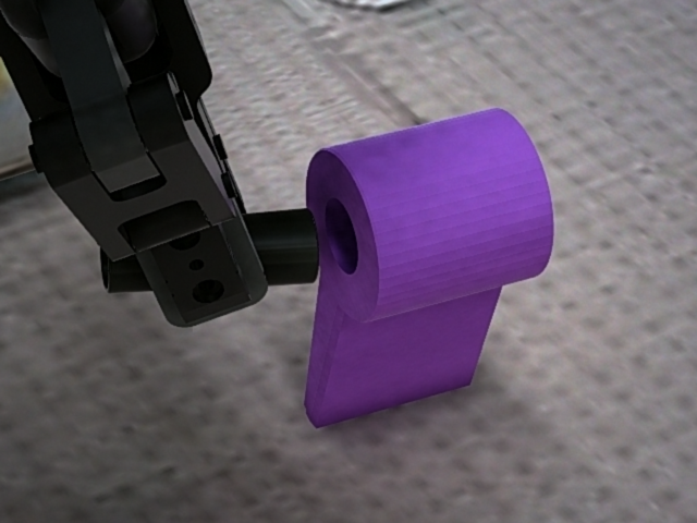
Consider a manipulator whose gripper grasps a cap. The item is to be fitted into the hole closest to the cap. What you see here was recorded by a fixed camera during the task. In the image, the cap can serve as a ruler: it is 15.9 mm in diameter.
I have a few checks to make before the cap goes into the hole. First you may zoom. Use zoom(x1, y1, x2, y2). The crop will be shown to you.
zoom(30, 0, 460, 430)
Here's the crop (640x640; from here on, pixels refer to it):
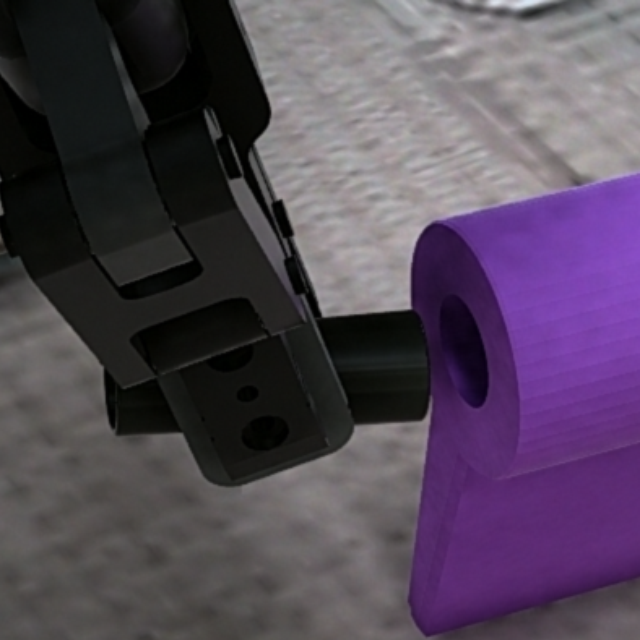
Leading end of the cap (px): [418, 365]
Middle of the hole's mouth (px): [463, 351]
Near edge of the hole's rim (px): [483, 346]
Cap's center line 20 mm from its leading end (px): [279, 376]
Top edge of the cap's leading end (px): [413, 309]
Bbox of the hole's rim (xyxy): [439, 293, 488, 408]
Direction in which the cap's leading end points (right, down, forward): [0.97, -0.08, 0.23]
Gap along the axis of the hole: 5.6 mm
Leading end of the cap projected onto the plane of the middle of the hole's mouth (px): [454, 356]
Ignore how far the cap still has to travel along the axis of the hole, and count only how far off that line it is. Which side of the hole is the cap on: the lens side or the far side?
the far side
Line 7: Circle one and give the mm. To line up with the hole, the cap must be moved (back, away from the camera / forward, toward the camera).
Forward, toward the camera, 4.1 mm
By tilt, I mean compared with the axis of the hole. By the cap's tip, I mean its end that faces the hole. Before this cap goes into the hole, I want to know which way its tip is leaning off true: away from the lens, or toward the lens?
Toward the lens
